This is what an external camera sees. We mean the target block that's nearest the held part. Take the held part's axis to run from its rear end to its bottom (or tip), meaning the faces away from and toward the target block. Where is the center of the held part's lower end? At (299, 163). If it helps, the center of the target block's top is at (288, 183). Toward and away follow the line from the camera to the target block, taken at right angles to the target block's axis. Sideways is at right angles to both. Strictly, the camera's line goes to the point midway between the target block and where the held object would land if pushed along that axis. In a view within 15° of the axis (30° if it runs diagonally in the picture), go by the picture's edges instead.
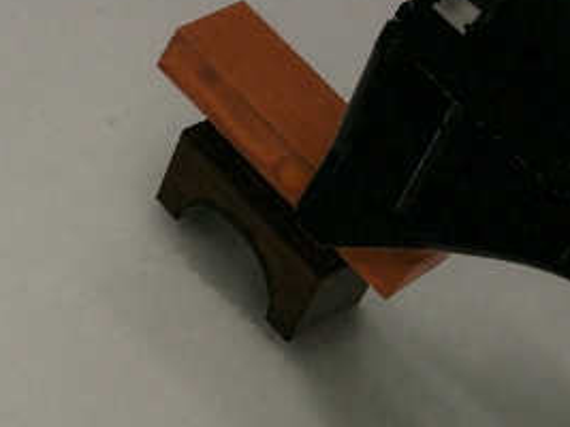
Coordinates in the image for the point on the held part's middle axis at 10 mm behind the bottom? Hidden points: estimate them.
(316, 138)
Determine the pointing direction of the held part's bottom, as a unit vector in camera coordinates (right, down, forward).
[-0.37, 0.57, 0.73]
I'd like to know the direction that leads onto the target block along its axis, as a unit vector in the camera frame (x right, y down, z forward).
[-0.23, 0.57, 0.79]
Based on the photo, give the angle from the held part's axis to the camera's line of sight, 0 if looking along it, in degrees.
52
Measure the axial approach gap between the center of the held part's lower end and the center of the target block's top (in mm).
12.1
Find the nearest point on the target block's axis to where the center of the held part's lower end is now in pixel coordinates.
(303, 153)
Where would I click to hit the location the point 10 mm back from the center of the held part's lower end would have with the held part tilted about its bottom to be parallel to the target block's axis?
(311, 138)
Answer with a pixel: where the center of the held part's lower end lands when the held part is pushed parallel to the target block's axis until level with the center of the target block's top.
(284, 193)
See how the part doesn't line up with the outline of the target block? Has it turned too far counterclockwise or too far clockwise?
counterclockwise
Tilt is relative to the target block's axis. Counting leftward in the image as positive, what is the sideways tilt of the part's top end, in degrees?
-8°
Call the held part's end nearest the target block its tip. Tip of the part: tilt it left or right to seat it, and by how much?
Right by 8°
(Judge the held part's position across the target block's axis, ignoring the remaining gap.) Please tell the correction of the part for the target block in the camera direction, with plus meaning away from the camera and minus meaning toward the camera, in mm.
+4.2 mm
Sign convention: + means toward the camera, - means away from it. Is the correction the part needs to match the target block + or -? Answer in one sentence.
The correction is -.
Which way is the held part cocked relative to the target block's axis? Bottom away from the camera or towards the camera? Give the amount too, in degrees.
5° towards
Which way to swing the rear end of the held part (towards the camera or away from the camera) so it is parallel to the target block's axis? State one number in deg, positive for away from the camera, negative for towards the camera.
-5
